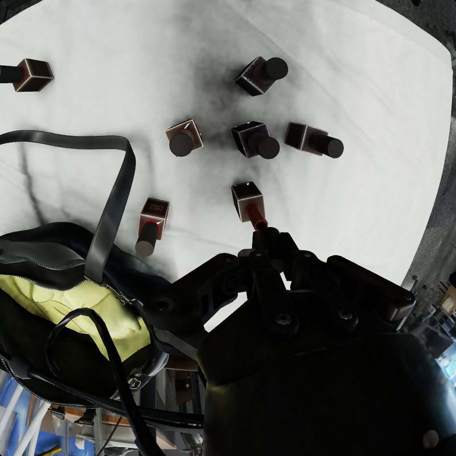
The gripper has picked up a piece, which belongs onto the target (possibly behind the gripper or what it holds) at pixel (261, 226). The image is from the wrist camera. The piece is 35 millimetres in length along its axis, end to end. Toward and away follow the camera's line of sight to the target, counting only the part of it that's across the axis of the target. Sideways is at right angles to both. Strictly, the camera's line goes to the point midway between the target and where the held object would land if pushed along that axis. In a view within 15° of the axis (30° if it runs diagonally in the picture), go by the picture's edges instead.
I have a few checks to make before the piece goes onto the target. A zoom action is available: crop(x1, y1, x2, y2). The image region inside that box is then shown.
crop(220, 180, 320, 280)
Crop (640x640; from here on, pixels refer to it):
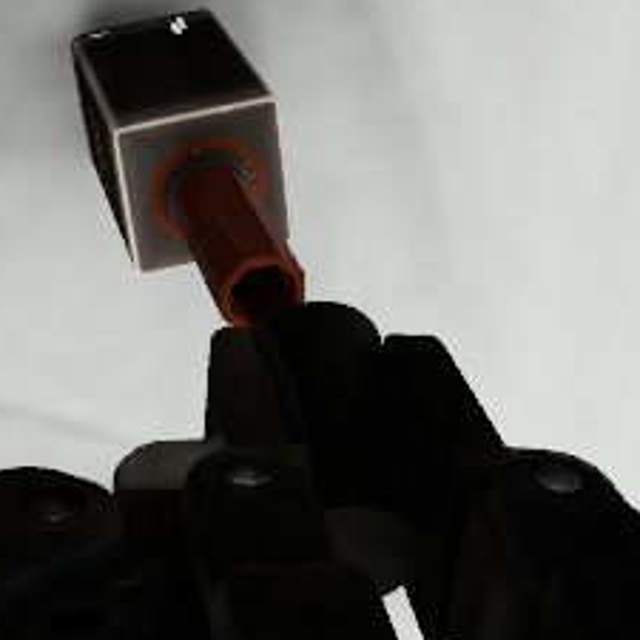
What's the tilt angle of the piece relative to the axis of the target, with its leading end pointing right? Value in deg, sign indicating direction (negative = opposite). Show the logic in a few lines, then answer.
Leading end at (315, 351)
30 mm back along its center line: (342, 527)
If it were straight, that would be at (393, 496)
The difference has a component of 59.7 px left
At about 9.12 px/mm, that's 59.7 / 9.12 = 6.5 mm
Its back end leans asin(6.5 / 30) = 13° that way, so its leading end points right
Answer: +13
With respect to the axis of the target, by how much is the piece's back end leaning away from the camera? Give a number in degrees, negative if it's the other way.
+2
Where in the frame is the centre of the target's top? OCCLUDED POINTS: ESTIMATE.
(263, 296)
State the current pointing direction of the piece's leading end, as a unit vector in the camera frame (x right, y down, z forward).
[0.04, -0.62, 0.78]
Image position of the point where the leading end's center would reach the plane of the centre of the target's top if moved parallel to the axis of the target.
(281, 289)
